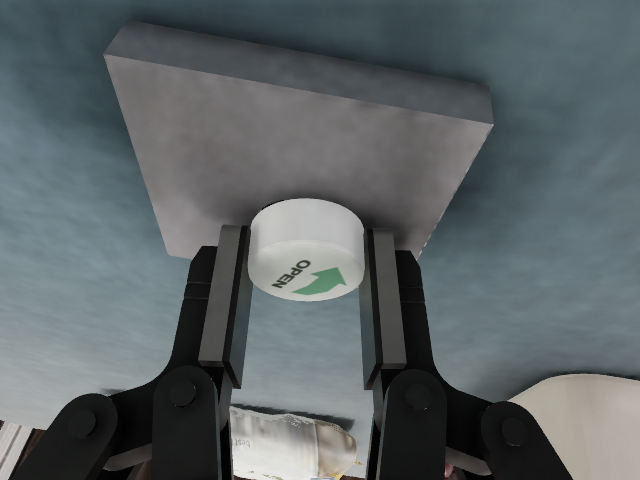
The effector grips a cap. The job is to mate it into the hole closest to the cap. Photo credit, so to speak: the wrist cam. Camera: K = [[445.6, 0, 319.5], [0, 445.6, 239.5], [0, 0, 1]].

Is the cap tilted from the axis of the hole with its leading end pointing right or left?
Left

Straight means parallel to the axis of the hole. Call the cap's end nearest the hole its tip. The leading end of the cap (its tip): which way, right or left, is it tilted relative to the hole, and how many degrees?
Left, 7°

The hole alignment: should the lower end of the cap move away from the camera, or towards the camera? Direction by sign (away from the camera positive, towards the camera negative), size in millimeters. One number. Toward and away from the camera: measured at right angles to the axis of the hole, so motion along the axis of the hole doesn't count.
3.7

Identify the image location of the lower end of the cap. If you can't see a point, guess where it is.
(307, 233)

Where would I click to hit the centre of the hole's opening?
(308, 235)

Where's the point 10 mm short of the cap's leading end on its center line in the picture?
(306, 264)

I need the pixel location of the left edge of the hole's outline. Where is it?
(252, 225)

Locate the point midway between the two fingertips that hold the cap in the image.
(306, 263)

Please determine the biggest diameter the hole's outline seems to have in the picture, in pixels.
113 px

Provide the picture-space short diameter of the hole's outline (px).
64 px

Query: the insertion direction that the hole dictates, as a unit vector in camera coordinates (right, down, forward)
[0.13, -0.82, 0.56]

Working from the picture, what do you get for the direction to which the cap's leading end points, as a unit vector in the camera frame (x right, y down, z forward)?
[0.01, -0.83, 0.55]

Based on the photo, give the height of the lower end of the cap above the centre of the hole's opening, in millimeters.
2.1 mm

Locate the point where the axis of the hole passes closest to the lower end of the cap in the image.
(307, 241)

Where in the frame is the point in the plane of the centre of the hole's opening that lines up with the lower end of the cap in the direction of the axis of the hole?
(308, 227)

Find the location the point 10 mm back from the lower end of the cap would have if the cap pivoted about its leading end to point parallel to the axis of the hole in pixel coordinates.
(301, 263)
